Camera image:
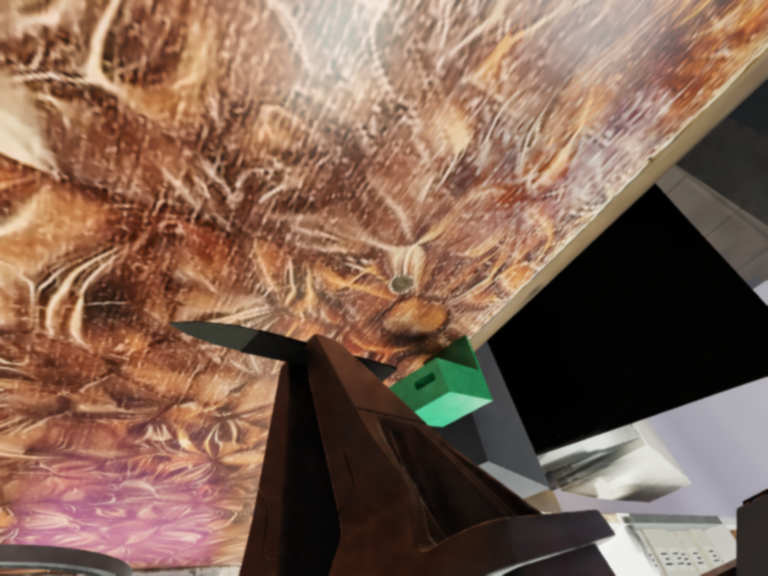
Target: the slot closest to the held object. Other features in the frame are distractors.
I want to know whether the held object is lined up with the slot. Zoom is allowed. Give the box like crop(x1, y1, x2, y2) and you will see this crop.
crop(350, 320, 450, 420)
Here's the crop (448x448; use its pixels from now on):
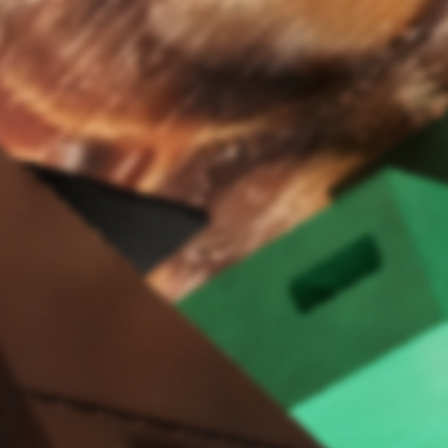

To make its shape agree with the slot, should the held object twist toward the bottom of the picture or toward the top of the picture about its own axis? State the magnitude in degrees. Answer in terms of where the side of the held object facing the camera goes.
8° down

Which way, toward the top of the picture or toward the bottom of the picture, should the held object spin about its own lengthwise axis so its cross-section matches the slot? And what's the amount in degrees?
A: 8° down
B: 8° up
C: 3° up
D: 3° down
A

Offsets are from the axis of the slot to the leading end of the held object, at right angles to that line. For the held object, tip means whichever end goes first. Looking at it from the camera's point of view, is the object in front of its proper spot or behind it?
front

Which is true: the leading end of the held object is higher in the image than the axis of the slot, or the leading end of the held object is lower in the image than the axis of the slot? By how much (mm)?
0.3 mm lower

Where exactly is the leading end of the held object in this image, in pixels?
(175, 244)

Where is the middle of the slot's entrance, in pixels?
(334, 274)

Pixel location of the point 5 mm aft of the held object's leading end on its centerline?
(138, 235)

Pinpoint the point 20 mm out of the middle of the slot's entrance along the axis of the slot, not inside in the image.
(202, 246)

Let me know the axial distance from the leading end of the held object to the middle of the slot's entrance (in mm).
25.4

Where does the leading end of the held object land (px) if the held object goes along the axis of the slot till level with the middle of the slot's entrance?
(347, 281)
